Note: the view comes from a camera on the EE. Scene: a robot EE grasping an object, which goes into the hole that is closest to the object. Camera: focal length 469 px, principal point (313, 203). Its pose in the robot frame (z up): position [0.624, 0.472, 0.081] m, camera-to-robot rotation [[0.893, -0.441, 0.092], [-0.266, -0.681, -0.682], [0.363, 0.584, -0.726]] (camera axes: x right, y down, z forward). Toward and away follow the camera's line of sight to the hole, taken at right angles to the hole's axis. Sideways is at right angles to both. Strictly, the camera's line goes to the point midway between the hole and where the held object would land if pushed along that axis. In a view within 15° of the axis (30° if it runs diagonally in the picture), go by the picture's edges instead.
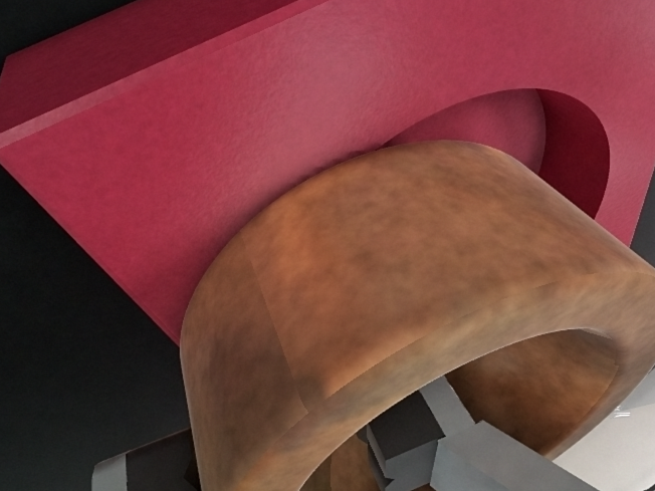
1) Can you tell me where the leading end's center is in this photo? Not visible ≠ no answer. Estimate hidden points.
(375, 304)
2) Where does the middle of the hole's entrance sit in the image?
(451, 264)
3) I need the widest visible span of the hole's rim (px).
393 px
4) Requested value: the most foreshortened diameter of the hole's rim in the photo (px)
216 px
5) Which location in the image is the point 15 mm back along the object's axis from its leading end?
(411, 366)
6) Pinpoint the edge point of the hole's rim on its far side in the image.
(490, 333)
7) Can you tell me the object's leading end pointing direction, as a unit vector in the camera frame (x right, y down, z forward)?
[-0.34, -0.59, 0.73]
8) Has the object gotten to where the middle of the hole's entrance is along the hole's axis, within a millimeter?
yes
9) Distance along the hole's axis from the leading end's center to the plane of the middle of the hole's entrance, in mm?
1 mm
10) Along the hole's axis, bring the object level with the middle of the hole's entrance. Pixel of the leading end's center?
(373, 301)
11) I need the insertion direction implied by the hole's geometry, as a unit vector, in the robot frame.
[0.00, 0.00, -1.00]
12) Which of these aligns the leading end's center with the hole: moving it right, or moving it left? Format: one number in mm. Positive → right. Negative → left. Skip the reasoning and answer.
18
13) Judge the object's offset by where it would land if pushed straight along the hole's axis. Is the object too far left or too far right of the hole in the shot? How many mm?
Left, 18 mm
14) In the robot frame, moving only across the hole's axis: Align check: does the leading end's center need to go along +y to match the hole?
no
